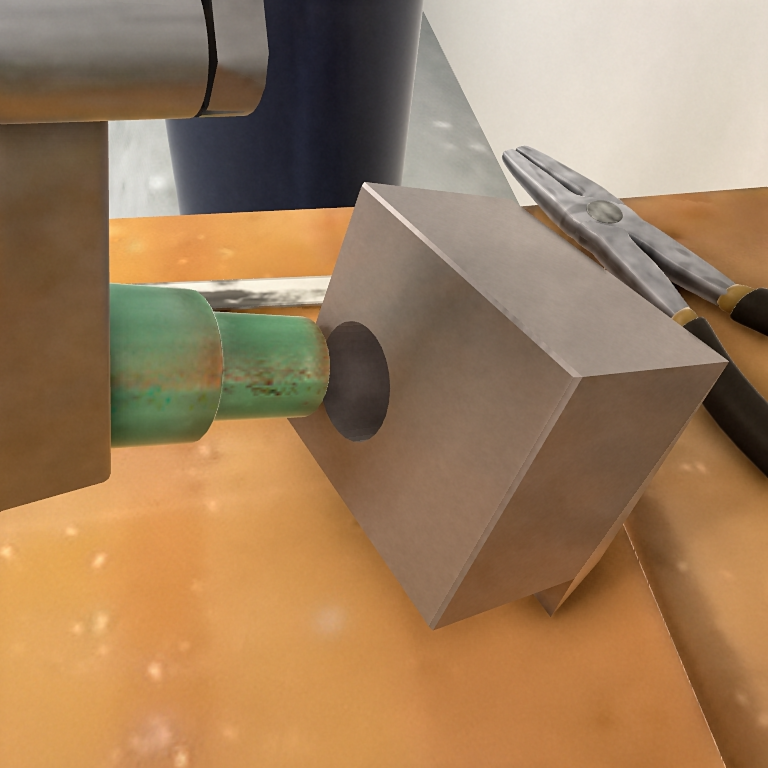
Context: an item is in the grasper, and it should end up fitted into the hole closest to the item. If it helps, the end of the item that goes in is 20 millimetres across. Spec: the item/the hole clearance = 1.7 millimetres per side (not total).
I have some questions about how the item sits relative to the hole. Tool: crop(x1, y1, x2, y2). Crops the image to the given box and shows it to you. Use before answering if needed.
crop(20, 130, 460, 570)
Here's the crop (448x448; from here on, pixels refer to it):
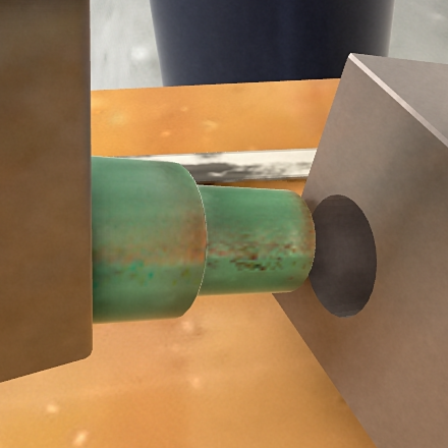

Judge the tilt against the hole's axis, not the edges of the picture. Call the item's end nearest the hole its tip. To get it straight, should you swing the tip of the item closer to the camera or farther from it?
closer

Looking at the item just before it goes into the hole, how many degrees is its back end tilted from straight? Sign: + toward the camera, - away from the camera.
+2.2°

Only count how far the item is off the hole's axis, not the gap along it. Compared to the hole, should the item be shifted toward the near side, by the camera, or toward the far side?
Toward the near side, 9.0 mm.

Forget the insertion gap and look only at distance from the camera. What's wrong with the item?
Too far from the camera.

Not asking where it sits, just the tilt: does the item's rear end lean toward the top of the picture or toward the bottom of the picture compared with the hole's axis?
up

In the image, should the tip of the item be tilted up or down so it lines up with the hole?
up

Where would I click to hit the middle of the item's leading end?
[288, 241]

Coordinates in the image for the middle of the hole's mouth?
[338, 256]

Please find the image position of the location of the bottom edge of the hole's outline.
[343, 318]

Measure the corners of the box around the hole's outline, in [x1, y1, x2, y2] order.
[305, 194, 376, 317]

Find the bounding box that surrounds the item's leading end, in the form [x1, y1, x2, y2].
[261, 190, 317, 292]

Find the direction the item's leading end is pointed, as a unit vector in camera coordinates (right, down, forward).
[0.77, -0.01, 0.64]

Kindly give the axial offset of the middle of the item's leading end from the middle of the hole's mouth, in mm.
5.4

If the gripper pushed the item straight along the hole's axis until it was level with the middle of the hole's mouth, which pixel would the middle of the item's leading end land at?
[311, 239]
